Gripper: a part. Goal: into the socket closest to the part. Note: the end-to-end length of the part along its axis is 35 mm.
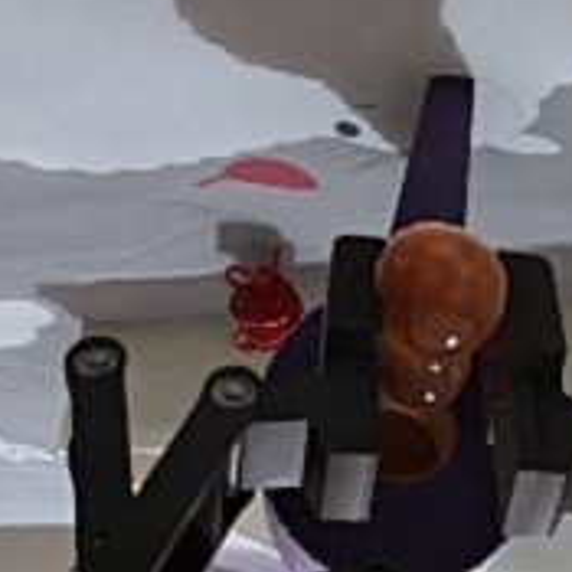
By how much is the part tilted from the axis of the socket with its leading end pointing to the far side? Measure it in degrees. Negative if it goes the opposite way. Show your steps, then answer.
If it were straight, the part would be seen about 16° from end-on
It's seen about 34° from end-on
Its tail end leans 34 - 16 = 18° to the far side, so its leading end points to the near side
So: -18

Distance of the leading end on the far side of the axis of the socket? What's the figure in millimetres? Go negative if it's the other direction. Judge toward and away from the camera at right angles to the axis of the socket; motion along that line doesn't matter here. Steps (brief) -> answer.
Leading end at (405, 403), socket at (397, 423)
Gap along the axis ≈ 1.9 mm
Pushed straight in, it lands at (404, 407)
Its miss has a component of 17.5 px to the far side
Scale that way ≈ 6.91 px/mm
Offset = 17.5 / 6.91 = 2.5 mm
So: 2.5

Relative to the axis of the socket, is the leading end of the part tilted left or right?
Left

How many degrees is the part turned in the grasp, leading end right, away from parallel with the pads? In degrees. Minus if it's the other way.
-3

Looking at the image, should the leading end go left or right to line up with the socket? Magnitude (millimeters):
Left, 0.5 mm
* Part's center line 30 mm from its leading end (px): (442, 274)
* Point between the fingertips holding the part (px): (434, 296)
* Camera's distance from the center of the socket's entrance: 17.2 cm
